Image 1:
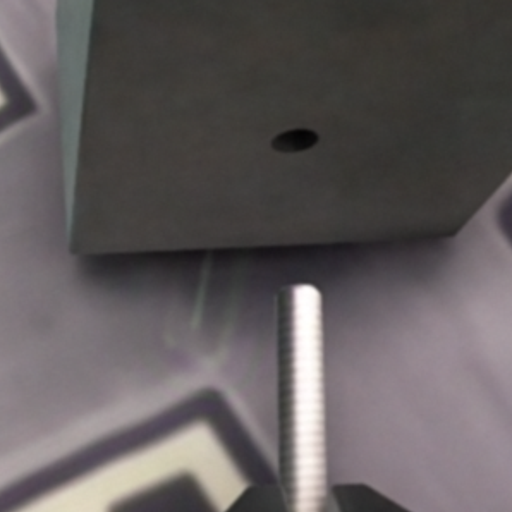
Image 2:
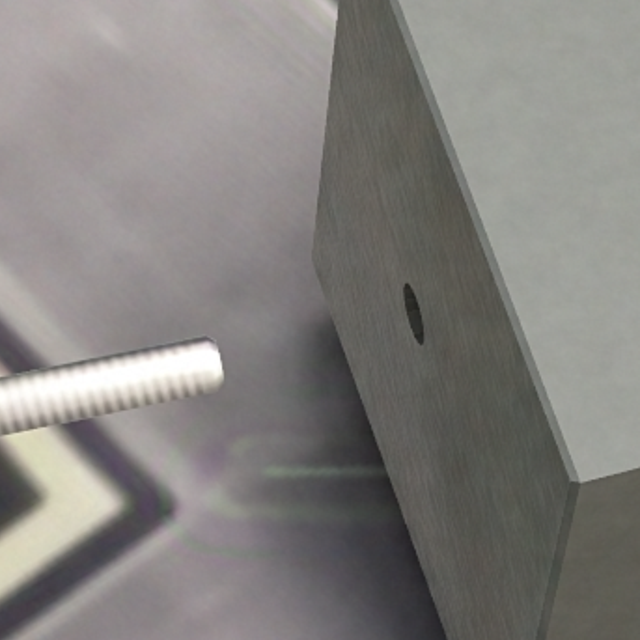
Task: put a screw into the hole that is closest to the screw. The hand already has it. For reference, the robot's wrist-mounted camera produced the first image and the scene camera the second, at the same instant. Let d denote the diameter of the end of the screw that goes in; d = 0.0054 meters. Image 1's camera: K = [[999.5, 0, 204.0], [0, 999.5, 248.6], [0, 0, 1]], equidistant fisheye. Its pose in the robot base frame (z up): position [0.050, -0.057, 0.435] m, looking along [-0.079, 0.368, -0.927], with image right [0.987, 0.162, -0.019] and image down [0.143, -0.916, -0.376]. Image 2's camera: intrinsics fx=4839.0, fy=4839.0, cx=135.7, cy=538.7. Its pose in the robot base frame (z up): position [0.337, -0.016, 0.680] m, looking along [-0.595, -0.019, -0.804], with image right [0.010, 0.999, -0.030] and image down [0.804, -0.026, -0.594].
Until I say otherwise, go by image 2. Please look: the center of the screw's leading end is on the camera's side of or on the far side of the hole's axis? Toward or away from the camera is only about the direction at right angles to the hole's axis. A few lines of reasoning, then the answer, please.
Image 2: leading end at [219, 361], hole at [413, 313]
Image 1: leading end at [297, 289], hole at [294, 141]
Let g be the gap along the axis, d the offset away from image 2's camera, and s the offset downward in image 2
s ≈ -0.1 mm
In image 2 it looks 18.8 mm out along the axis: 0.98 g + 0.21 d = 18.8
In image 1 it looks -2.6 mm across the axis (right is positive): -0.72 d + 0.7 s = -2.6
Solving: g = 18.4 mm, d = 3.5 mm
So: Far side

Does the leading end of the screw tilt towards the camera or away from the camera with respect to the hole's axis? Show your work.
If it were straight, the screw would be seen about 80° from end-on
It's seen about 88° from end-on
Its rear end leans 88 - 80 = 8° away from the camera, so its leading end points towards the camera
So: Towards

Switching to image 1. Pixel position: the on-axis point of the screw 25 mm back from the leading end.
[302, 498]

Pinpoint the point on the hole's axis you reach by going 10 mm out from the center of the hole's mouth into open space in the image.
[307, 213]

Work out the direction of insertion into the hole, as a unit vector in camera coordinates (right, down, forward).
[-0.11, -0.92, 0.38]

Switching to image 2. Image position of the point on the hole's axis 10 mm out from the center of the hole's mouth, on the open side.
[312, 339]

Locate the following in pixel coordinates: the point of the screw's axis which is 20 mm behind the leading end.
[12, 404]

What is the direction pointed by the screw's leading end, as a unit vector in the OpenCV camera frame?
[0.98, -0.20, 0.02]

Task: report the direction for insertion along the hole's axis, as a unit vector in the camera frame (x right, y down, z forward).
[0.96, -0.24, 0.14]

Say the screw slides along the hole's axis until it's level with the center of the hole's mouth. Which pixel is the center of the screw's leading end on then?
[405, 315]

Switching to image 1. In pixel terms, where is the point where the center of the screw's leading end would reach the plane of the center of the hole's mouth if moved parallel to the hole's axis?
[275, 153]

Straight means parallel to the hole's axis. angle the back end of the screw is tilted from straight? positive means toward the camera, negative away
-4°

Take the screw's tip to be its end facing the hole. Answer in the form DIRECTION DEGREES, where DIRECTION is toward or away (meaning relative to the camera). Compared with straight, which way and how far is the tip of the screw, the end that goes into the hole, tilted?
toward 4
